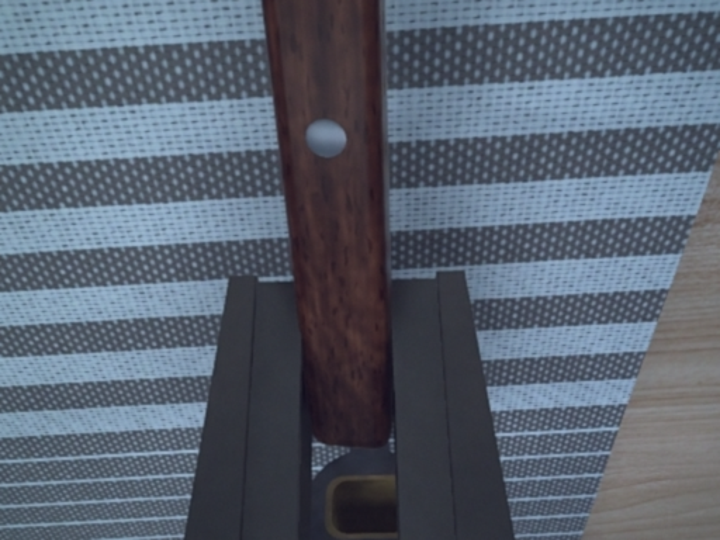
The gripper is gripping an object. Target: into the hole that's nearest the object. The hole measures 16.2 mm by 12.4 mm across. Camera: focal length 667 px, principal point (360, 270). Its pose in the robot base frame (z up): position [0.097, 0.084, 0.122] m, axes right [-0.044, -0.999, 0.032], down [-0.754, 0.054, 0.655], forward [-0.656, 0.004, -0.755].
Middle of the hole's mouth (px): (370, 505)
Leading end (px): (353, 433)
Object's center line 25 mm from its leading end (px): (347, 333)
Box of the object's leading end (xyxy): [316, 413, 390, 454]
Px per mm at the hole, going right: 4.7
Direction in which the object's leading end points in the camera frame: [0.04, 0.81, 0.59]
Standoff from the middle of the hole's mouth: 26.1 mm
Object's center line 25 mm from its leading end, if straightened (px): (346, 342)
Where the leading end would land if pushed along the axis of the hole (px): (359, 505)
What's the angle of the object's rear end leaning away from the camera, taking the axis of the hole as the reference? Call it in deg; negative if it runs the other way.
+4.8
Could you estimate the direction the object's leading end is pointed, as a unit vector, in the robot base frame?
[-1.00, 0.01, 0.08]
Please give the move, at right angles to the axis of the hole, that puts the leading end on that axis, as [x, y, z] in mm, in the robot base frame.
[0.0, -2.2, 0.2]
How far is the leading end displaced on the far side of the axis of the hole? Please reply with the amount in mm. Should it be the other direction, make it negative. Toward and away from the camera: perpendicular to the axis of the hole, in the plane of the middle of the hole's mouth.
+0.2
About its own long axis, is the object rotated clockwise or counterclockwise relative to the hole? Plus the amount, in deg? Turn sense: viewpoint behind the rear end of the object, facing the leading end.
7.5° clockwise
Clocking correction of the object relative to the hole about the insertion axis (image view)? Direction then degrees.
CCW 7.5 deg
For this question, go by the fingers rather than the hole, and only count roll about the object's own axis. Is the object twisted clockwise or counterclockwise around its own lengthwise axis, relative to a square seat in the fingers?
Clockwise
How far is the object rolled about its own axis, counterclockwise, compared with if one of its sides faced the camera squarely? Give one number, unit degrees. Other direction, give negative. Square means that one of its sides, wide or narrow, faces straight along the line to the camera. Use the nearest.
-11.2
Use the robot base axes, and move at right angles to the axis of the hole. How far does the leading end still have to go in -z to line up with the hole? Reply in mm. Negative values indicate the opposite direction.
-0.2
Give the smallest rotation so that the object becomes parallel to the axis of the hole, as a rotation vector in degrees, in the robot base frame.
[0, -5, 0]
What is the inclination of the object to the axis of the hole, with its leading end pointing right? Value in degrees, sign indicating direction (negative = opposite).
-0.6
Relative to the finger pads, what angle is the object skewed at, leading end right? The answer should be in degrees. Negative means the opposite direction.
+0.1
